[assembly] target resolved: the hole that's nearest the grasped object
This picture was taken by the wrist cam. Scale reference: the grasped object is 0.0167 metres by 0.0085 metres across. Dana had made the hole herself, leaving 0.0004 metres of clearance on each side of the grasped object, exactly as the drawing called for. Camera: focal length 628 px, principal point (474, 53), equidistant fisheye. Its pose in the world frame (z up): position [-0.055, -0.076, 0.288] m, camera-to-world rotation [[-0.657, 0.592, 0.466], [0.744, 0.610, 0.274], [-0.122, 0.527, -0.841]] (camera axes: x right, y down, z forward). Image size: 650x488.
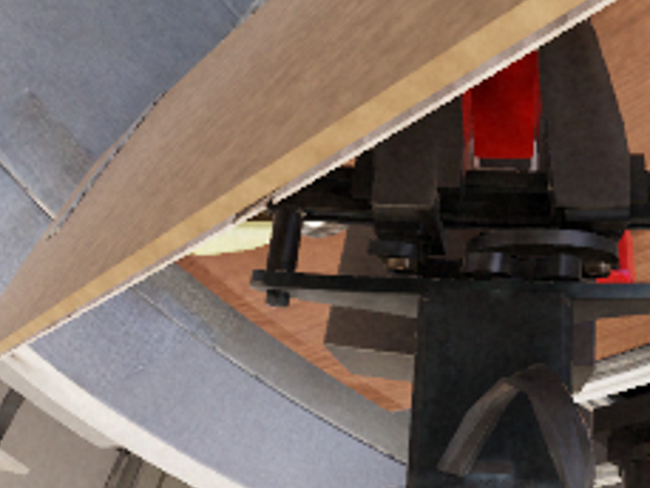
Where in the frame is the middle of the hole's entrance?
(503, 155)
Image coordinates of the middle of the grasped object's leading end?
(503, 147)
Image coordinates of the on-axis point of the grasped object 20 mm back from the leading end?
(503, 102)
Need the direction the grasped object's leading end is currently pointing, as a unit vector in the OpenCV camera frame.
[0.05, 0.70, 0.71]
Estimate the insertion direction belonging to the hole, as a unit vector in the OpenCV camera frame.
[0.04, 0.66, 0.75]
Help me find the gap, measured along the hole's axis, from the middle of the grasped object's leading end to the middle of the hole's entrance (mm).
11
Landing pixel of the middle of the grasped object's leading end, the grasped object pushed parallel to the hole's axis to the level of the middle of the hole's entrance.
(504, 166)
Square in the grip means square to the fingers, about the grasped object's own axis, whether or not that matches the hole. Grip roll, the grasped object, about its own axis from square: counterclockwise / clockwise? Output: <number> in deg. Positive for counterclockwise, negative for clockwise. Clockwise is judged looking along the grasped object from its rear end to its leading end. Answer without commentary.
+0.4
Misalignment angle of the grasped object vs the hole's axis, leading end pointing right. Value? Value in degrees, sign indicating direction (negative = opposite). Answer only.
+0.3
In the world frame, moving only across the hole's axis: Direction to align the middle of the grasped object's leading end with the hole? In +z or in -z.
-z
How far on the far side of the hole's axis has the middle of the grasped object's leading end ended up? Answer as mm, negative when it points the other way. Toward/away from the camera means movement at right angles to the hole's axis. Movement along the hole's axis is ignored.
-4
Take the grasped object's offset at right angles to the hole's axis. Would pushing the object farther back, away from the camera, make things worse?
No
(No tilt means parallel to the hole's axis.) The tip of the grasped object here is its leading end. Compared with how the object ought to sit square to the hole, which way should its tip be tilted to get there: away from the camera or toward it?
Away from the camera
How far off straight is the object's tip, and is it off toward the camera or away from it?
2.8°, toward the camera
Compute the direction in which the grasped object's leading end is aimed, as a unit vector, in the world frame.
[0.72, 0.65, -0.24]
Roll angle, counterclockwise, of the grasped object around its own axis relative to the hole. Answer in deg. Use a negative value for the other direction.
+2.8
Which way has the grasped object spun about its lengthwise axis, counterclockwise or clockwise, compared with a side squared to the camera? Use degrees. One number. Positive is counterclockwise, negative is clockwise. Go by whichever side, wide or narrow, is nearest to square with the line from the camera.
-1.6
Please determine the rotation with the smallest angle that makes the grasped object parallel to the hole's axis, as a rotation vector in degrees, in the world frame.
[-2, 2, -1]
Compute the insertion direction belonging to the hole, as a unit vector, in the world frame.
[0.71, 0.64, -0.29]
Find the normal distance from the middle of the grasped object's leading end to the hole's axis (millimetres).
4
